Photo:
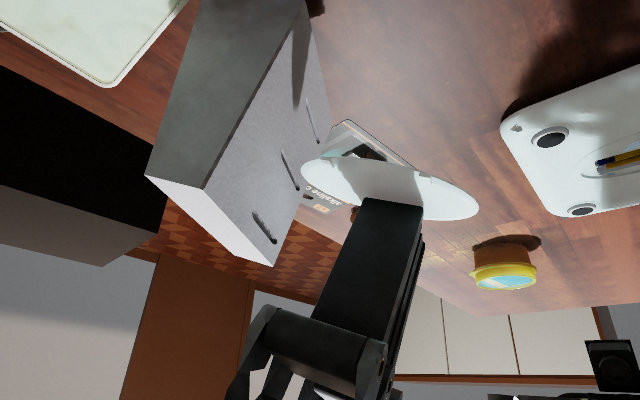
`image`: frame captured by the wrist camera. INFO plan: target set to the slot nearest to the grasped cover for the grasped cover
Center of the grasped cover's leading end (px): (302, 174)
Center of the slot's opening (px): (290, 172)
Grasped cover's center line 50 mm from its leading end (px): (423, 197)
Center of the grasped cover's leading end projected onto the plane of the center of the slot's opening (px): (289, 171)
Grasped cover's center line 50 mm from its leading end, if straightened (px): (424, 200)

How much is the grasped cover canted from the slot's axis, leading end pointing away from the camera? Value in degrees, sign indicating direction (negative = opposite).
6.1

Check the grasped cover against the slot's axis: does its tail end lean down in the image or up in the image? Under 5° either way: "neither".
neither

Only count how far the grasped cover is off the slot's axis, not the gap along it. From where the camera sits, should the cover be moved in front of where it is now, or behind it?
behind

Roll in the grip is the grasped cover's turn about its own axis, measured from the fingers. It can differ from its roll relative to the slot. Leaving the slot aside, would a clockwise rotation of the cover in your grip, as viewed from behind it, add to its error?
No
